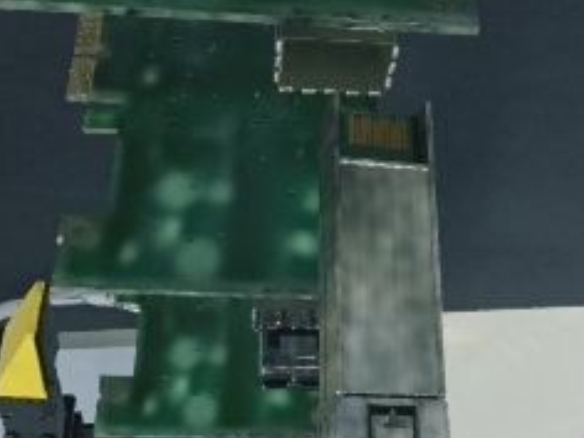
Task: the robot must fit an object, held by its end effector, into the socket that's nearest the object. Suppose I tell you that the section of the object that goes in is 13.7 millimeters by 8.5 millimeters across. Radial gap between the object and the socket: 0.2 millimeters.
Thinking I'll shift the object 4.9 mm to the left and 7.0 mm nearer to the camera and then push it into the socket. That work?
No. Tilt the object's back end 11.2° nearer to the camera, pivoting on its leading end. Turn it 7.6° anticlockwise, as seen from its back end. Then make that move, and push it straight in.
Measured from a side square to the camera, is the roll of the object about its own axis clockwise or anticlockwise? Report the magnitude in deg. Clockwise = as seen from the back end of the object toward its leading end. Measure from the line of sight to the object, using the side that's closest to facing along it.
16.6° clockwise
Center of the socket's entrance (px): x=335, y=66
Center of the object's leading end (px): x=373, y=106
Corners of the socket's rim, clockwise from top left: x=283, y=37, x=394, y=43, x=383, y=92, x=278, y=87
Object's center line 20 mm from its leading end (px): x=377, y=246
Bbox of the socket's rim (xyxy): [278, 37, 394, 92]
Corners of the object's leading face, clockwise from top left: x=331, y=86, x=432, y=96, x=412, y=124, x=317, y=114
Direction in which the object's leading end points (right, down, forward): [-0.01, -0.93, 0.38]
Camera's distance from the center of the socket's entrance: 12.6 cm
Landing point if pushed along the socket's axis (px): x=373, y=98
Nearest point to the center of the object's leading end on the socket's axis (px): x=335, y=73
